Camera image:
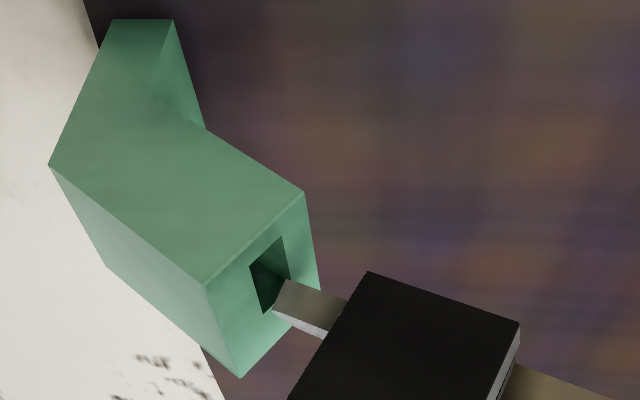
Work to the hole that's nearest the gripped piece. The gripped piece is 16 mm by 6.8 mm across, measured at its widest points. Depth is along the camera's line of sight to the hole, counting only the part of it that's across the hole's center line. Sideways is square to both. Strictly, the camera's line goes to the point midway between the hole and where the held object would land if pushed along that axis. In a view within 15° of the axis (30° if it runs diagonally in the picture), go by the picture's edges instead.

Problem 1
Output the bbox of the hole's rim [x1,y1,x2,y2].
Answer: [248, 235, 292, 314]
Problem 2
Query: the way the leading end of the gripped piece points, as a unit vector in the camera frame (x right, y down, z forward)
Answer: [-0.85, -0.26, 0.46]
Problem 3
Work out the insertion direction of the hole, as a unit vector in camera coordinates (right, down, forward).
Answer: [-0.75, -0.47, 0.46]
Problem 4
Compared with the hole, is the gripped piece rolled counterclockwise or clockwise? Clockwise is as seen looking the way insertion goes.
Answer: counterclockwise
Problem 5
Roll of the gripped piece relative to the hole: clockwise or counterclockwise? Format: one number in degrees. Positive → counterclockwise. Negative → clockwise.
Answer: 19
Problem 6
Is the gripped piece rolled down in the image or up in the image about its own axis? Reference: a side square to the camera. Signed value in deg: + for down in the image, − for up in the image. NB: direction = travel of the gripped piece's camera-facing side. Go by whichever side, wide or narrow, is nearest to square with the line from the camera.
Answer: -8
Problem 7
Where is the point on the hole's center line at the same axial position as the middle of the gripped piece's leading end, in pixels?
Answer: (282, 283)
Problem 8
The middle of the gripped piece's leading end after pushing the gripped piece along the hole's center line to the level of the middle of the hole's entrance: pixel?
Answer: (275, 294)
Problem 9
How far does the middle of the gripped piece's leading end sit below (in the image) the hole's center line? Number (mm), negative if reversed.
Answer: 3
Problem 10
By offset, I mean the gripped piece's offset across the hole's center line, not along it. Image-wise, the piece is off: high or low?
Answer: Low
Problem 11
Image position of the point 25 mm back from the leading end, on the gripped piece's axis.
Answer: (391, 343)
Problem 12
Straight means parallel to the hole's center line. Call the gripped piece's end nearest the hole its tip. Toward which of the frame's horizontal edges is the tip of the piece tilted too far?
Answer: Toward the bottom edge
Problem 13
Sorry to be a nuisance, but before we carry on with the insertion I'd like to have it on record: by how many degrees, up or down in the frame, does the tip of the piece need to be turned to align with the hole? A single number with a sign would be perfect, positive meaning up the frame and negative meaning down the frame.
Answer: +13°
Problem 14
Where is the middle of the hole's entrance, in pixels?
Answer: (271, 276)
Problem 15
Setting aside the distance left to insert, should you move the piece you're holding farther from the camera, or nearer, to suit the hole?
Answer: Nearer
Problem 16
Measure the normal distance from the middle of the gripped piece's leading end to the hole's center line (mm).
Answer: 7
